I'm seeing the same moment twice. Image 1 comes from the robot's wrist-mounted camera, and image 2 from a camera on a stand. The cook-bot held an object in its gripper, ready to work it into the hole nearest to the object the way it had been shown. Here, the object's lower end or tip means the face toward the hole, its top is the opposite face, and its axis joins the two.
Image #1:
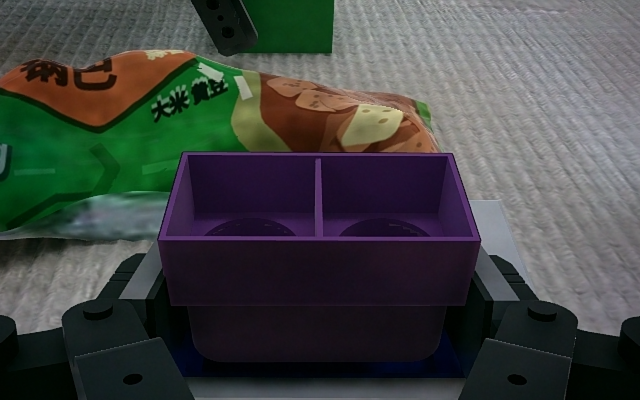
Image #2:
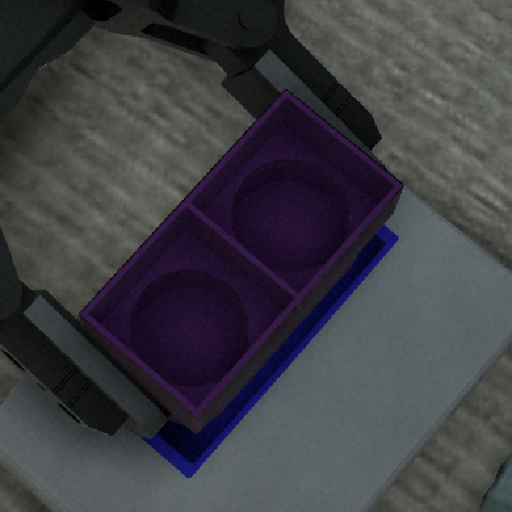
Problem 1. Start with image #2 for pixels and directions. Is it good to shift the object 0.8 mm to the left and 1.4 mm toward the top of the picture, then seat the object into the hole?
Not yet. That move goes the wrong way. Shift the object 0.8 mm to the left and 1.4 mm toward the bottom of the picture. Then guide it straight in.
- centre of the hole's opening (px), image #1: [322, 318]
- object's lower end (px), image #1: [316, 317]
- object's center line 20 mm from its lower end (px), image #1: [317, 258]
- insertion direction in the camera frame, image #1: [-0.03, 0.79, 0.62]
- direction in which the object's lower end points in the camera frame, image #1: [-0.02, 0.79, 0.61]
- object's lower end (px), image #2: [236, 296]
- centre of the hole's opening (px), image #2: [233, 304]
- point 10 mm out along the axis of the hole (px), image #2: [233, 293]
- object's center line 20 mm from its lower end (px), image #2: [239, 273]
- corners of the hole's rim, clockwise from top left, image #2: [272, 149], [387, 243], [193, 465], [78, 365]
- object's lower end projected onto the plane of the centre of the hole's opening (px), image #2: [236, 297]
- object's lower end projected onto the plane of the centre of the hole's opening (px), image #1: [316, 319]
